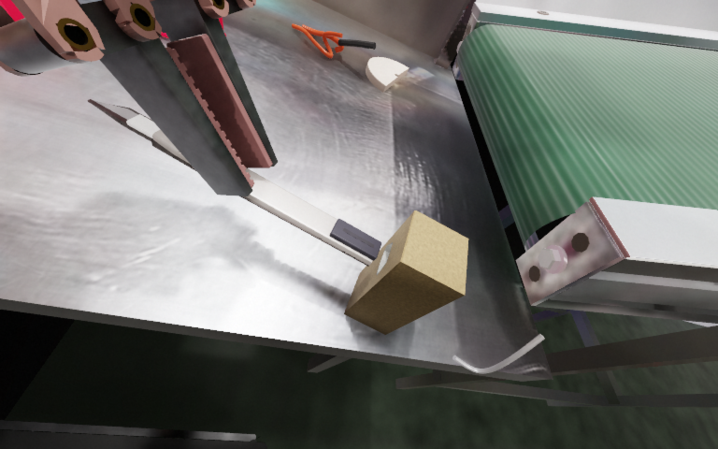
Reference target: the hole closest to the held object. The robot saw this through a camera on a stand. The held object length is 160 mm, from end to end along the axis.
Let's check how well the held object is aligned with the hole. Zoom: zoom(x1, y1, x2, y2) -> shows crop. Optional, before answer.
zoom(260, 160, 420, 320)
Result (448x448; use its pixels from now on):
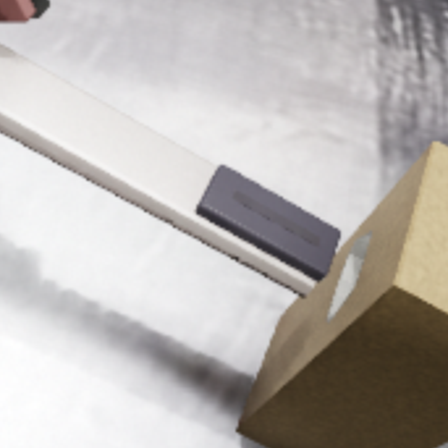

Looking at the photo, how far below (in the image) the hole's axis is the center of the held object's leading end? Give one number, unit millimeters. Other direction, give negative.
0.4

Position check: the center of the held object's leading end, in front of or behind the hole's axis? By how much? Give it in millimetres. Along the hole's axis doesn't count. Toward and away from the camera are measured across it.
Hard to tell from this view: somewhere between 6.0 mm in front and 5.0 mm behind. I'd look again from closer, or from another side.

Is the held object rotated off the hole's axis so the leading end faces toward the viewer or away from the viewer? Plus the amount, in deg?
Away, 3 degrees

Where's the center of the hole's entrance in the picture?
x=350, y=272

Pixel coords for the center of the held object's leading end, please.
x=326, y=261

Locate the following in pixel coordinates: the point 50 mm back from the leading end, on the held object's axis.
x=102, y=135

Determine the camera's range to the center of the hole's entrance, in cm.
14.5 cm

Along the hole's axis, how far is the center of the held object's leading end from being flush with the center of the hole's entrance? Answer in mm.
5.2 mm

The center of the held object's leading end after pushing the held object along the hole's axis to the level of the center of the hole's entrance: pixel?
x=349, y=273

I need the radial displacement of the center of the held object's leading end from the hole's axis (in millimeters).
0.4 mm
